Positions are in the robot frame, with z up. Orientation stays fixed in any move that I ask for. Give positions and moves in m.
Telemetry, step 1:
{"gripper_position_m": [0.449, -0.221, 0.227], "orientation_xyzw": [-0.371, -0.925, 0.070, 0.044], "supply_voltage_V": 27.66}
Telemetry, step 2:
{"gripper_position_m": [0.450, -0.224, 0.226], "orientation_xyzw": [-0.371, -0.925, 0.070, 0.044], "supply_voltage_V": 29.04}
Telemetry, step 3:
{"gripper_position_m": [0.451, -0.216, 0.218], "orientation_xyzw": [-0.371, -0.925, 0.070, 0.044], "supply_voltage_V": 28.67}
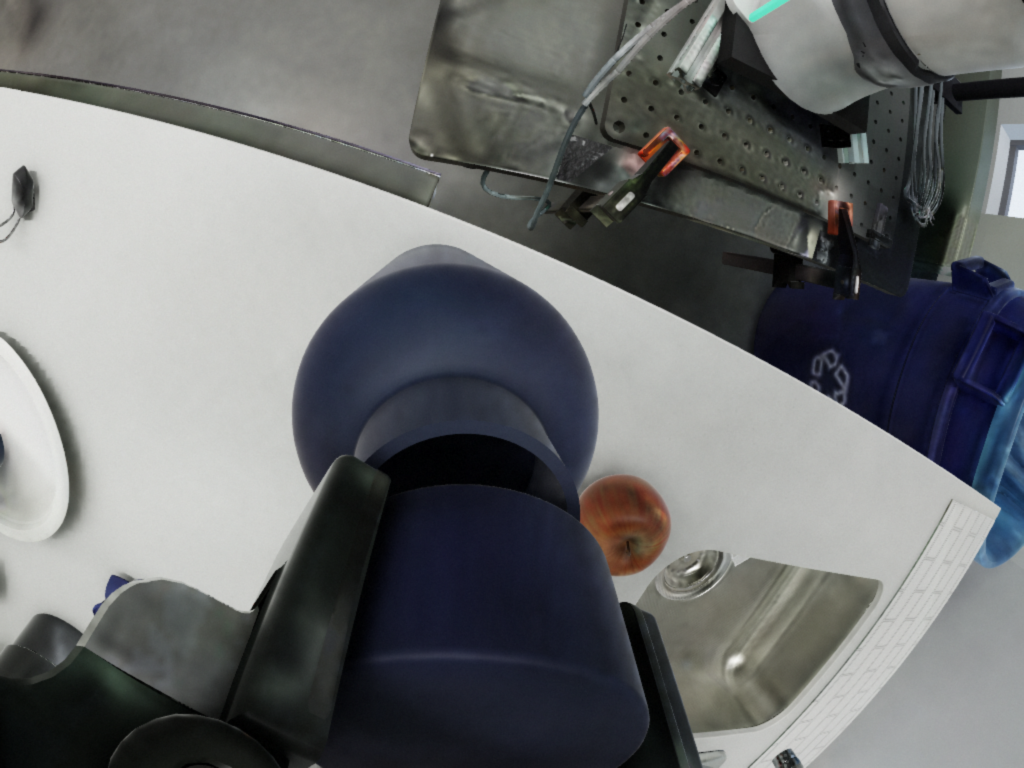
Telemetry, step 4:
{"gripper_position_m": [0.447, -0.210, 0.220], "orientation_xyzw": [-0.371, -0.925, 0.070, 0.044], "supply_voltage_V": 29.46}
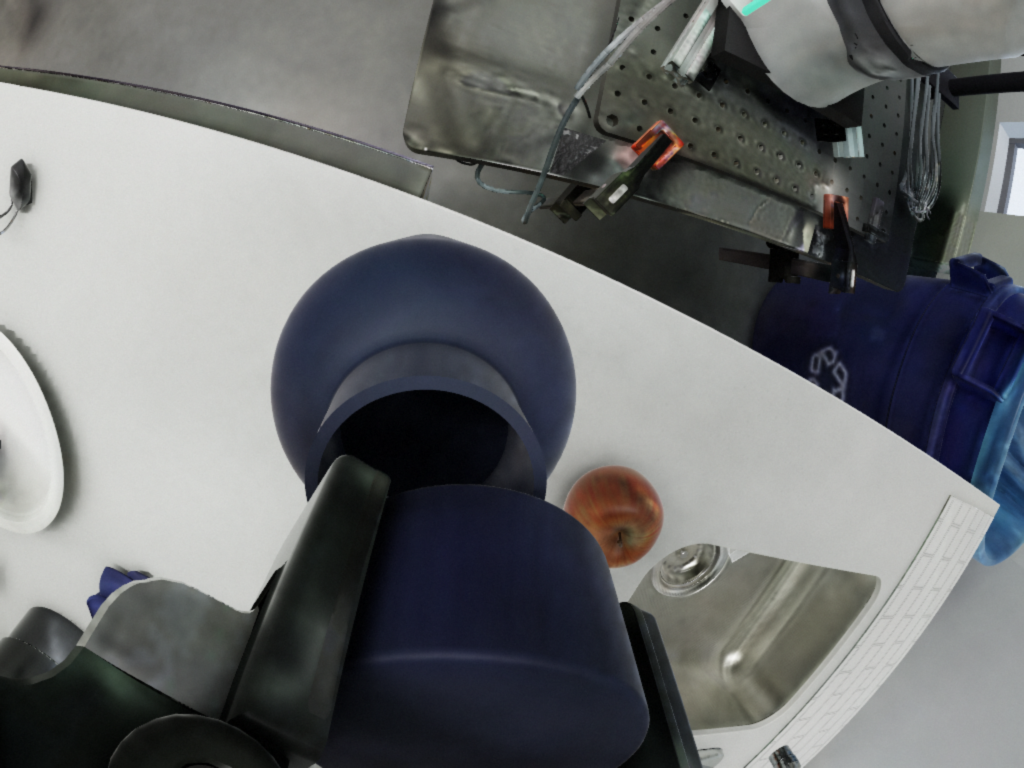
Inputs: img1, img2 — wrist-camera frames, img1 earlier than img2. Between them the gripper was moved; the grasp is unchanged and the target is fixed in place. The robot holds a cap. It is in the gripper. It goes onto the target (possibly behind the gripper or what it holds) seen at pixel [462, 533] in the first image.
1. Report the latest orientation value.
[-0.371, -0.925, 0.070, 0.044]
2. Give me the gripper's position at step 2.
[0.450, -0.224, 0.226]
